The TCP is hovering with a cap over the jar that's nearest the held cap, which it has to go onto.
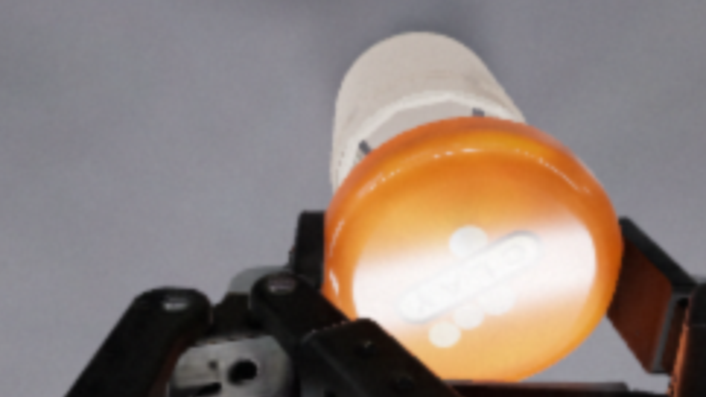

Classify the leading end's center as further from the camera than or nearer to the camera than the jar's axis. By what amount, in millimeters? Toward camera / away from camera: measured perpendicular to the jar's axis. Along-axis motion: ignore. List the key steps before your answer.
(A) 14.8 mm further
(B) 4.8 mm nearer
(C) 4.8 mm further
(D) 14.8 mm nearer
Leading end at (461, 250), jar at (438, 192)
Gap along the axis ≈ 46.6 mm
Pushed straight on, it lands at (439, 177)
Its miss has a component of 13.6 px nearer to the camera
Scale that way ≈ 2.81 px/mm
Offset = 13.6 / 2.81 = 4.8 mm
Answer: B

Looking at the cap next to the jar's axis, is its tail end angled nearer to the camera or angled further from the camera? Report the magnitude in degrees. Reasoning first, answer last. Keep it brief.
Leading end at (461, 250)
10 mm back along its center line: (468, 271)
If it were straight, that would be at (467, 271)
The difference has a component of 0.7 px further from the camera
At about 3.51 px/mm, that's 0.7 / 3.51 = 0.2 mm
Its tail end leans asin(0.2 / 10) = 1° that way, so its leading end points nearer to the camera
Answer: Further, 1°
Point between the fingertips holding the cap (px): (457, 233)
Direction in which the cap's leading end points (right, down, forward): [0.00, -0.45, 0.89]
